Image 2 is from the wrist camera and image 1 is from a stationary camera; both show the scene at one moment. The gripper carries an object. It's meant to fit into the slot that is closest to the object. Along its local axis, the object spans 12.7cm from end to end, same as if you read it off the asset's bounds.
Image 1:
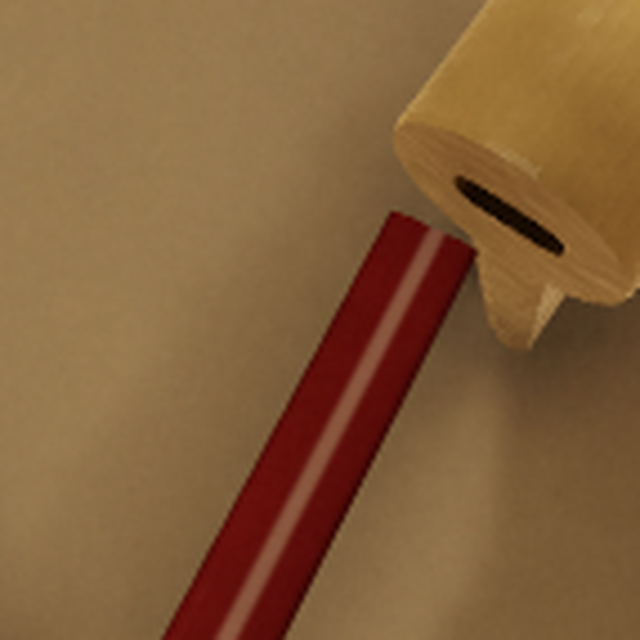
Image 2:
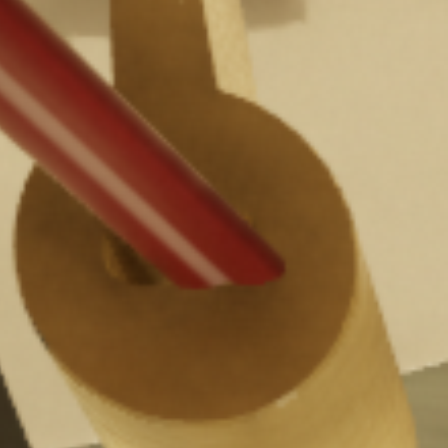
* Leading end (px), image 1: [433, 232]
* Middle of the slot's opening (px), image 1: [508, 215]
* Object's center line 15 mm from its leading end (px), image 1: [319, 453]
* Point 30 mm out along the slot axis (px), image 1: [216, 628]
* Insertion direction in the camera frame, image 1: [0.57, -0.74, 0.35]
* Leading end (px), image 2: [226, 269]
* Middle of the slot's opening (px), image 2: [180, 246]
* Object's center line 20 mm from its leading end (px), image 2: [106, 156]
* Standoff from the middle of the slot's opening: 4.3 mm
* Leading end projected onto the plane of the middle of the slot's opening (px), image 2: [237, 295]
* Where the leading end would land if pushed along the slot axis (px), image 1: [473, 177]

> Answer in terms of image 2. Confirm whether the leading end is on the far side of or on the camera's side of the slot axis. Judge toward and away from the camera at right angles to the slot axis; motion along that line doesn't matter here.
Camera's side

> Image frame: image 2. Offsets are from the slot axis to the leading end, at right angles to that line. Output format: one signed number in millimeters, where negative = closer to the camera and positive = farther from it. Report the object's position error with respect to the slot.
-3.3

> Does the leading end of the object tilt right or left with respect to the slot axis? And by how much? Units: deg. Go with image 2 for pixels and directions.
Right, 9.2 deg

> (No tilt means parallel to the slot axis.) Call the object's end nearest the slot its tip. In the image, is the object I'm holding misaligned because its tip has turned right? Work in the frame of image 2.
Yes

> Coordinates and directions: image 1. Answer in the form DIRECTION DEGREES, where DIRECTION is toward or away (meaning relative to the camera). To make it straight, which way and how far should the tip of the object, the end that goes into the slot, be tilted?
toward 4.3

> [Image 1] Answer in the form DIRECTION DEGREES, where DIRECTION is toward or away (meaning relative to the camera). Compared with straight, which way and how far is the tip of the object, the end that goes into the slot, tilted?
away 4.3
